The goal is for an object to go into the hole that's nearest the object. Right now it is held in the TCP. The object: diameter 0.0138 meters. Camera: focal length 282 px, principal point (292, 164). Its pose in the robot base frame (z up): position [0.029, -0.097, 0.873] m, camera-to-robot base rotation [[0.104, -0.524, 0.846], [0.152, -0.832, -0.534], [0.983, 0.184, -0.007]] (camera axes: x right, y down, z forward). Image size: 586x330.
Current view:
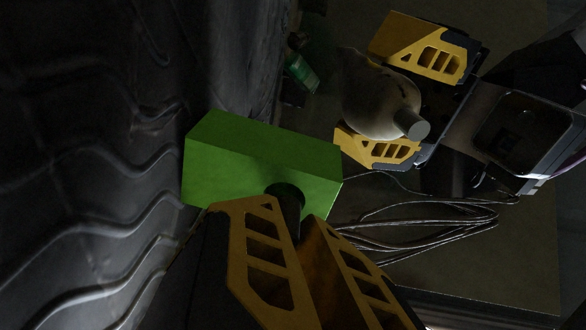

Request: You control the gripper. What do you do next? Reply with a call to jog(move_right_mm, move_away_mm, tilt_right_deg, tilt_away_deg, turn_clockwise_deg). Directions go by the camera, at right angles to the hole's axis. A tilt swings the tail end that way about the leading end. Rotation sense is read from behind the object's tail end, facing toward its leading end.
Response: jog(-0.9, 0.7, -6, -8, 0)
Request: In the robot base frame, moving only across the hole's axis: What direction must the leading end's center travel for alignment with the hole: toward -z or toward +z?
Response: -z
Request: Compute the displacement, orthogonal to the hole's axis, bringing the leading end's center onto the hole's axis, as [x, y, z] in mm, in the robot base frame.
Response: [0.0, -0.6, -0.9]
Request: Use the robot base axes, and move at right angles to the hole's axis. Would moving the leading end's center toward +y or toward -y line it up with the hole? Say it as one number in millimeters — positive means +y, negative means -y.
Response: -1
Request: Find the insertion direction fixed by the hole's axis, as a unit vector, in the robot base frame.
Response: [1.00, 0.00, 0.00]
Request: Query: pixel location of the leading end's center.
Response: (284, 205)
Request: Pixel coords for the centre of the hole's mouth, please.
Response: (283, 200)
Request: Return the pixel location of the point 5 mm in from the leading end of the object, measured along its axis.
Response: (284, 214)
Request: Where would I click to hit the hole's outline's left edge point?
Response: (262, 195)
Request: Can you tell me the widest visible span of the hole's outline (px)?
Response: 44 px
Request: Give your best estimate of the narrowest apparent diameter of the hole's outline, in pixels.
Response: 34 px
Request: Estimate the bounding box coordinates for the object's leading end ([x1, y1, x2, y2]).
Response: [268, 193, 301, 215]
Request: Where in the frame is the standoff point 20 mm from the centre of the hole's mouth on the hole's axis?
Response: (276, 233)
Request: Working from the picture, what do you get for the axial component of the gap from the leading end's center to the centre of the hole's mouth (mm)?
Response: 4 mm
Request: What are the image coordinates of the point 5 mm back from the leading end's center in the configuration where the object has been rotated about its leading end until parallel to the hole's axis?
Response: (283, 213)
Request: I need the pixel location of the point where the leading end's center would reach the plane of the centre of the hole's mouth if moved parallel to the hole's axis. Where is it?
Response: (285, 199)
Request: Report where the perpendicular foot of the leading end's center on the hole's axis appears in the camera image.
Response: (282, 206)
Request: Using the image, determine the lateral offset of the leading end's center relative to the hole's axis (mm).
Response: 1 mm
